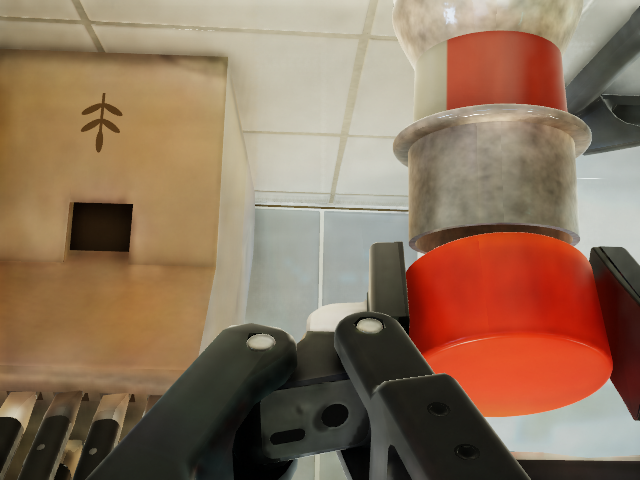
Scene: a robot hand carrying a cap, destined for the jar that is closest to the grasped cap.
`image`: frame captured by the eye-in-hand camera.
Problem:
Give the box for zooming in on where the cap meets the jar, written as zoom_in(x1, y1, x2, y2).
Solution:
zoom_in(350, 130, 640, 420)
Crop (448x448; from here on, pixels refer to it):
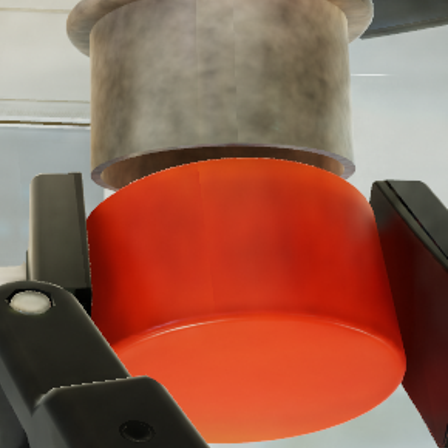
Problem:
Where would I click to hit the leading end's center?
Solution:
(222,239)
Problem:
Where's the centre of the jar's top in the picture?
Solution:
(219,175)
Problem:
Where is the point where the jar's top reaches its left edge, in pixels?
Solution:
(90,178)
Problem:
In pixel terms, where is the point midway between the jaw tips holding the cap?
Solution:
(216,228)
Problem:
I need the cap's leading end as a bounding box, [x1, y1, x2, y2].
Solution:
[76, 155, 374, 307]
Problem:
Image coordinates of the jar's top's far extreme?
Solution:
(220,201)
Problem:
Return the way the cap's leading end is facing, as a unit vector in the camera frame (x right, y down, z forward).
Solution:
[0.02, -0.82, 0.57]
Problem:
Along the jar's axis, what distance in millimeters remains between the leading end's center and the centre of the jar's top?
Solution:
9.0 mm
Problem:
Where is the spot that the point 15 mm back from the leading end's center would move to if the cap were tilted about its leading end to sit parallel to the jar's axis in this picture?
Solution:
(225,342)
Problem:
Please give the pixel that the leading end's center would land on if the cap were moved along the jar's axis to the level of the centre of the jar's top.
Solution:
(220,179)
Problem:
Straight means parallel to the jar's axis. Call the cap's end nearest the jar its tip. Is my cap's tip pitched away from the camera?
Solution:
Yes.
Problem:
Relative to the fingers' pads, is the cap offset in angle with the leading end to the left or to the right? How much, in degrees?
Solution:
left, 1°
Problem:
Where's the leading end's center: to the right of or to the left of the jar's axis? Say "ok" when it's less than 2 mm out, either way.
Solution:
ok
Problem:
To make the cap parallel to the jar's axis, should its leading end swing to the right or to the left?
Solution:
right
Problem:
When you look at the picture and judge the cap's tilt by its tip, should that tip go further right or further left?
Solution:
The tip should go further right.
